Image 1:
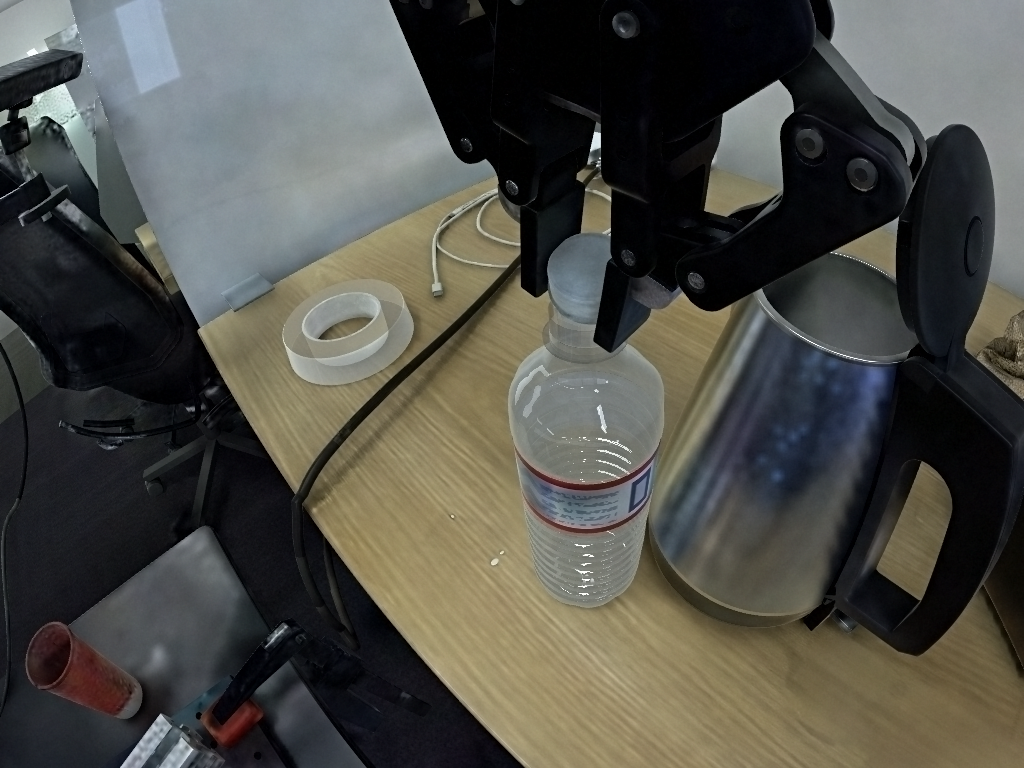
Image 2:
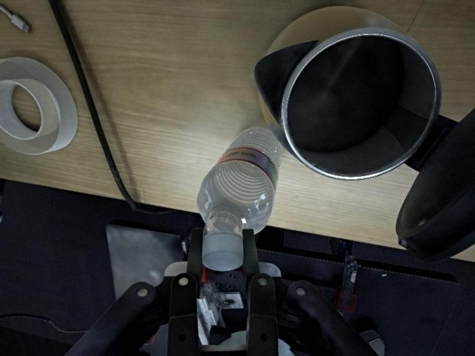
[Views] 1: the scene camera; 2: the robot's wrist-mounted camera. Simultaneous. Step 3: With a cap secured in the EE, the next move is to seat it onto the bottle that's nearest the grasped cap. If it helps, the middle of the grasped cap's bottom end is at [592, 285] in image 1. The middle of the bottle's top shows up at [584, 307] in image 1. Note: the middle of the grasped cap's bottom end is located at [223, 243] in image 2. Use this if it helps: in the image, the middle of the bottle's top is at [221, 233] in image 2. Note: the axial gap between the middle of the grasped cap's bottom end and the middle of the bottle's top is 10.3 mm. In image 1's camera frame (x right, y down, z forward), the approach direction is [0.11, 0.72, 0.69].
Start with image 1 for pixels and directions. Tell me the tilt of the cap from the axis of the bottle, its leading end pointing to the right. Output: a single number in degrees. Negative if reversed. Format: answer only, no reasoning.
3

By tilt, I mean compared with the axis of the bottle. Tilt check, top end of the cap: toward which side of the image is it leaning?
Left

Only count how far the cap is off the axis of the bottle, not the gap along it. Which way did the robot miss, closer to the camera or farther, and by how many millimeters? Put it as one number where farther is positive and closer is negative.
-2.4 mm

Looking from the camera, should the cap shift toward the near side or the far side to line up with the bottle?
Far side

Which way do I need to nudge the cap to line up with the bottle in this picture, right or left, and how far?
Left, 2.7 mm

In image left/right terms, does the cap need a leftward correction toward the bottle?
Yes

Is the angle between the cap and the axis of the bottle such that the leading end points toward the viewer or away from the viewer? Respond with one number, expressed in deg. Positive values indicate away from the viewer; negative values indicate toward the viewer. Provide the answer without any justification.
24

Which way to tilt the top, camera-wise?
Away from the camera.
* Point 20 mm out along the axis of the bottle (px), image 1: [583, 256]
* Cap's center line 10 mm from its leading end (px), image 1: [590, 268]
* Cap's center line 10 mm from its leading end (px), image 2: [223, 258]
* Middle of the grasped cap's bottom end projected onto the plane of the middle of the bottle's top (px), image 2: [226, 234]
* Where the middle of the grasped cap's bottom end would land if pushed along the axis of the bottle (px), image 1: [592, 311]

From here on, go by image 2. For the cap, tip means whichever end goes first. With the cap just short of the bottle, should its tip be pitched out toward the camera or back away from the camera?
Back away from the camera
